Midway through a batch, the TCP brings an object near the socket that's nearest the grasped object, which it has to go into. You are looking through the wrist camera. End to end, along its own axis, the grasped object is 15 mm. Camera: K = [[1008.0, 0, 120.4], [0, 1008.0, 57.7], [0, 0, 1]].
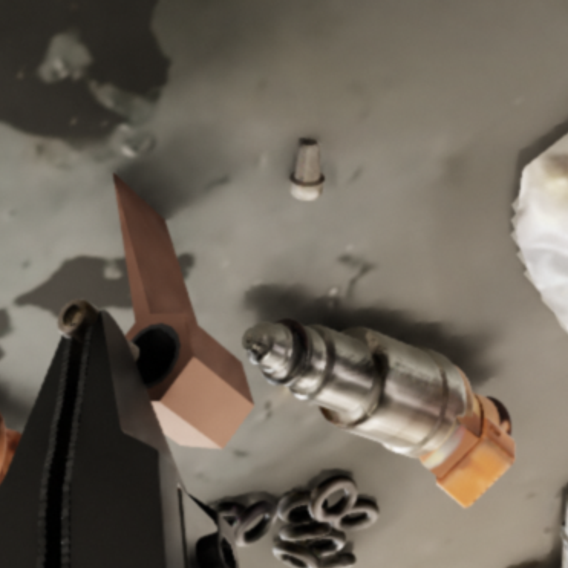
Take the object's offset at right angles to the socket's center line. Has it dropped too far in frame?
Yes
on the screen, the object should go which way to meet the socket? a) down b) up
b
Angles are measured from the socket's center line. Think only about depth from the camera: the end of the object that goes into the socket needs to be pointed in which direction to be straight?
Away from the camera
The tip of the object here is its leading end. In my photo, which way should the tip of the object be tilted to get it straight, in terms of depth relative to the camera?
Away from the camera
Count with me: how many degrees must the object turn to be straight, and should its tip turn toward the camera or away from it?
2.3 degrees, away from the camera.
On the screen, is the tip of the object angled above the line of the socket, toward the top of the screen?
Yes
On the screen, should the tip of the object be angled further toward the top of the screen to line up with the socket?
No
